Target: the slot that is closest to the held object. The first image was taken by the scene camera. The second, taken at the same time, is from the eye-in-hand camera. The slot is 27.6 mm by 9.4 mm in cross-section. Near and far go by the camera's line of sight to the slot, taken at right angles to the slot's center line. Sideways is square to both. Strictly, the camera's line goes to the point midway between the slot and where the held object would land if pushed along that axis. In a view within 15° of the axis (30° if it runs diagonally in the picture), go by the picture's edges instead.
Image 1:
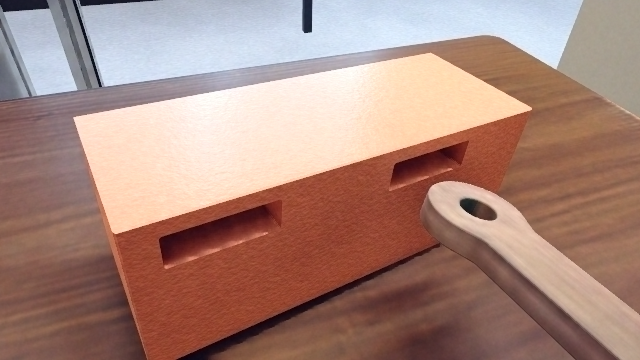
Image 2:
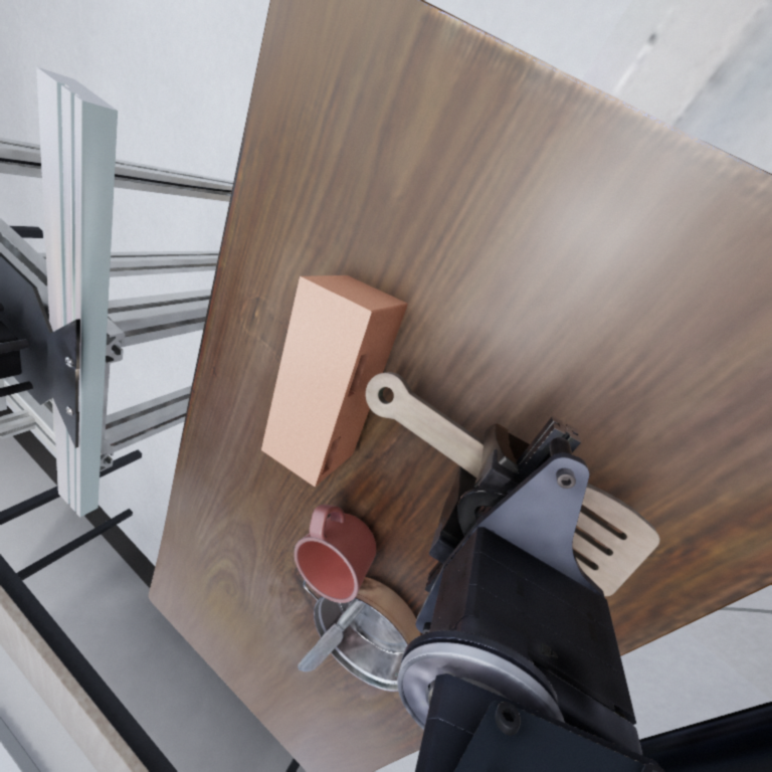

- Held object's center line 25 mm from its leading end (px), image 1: [509, 251]
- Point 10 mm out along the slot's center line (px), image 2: [372, 383]
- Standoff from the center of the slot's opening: 7.5 mm
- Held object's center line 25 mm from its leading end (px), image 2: [405, 407]
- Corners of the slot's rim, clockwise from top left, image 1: [394, 163], [469, 139], [460, 166], [388, 191]
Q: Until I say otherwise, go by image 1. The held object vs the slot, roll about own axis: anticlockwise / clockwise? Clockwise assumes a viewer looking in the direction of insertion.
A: Clockwise
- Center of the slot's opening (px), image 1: [430, 165]
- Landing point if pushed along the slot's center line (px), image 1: [422, 176]
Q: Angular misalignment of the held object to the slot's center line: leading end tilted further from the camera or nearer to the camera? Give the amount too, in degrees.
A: 6 degrees further
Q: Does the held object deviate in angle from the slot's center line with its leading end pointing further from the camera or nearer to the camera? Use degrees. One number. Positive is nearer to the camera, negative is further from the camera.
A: -6
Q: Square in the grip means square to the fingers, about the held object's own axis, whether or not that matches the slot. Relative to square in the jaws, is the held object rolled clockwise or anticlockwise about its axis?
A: Clockwise
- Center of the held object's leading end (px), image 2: [370, 382]
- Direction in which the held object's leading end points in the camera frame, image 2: [-0.79, -0.54, 0.29]
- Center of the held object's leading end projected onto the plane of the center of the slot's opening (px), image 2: [360, 376]
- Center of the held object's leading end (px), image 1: [440, 191]
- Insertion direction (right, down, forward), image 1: [-0.52, -0.55, 0.65]
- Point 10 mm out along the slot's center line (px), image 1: [455, 185]
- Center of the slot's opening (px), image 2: [358, 375]
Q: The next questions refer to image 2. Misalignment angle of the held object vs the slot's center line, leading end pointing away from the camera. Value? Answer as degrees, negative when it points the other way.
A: 0
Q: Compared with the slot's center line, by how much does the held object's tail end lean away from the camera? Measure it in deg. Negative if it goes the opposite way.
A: 0
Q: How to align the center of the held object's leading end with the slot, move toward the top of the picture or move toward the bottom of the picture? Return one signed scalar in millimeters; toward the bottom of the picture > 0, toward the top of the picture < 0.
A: -0.2
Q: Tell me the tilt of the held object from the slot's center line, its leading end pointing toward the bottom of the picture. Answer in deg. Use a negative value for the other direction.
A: -6
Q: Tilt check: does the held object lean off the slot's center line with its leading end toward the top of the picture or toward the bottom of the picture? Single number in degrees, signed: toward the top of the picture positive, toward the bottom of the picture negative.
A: 6
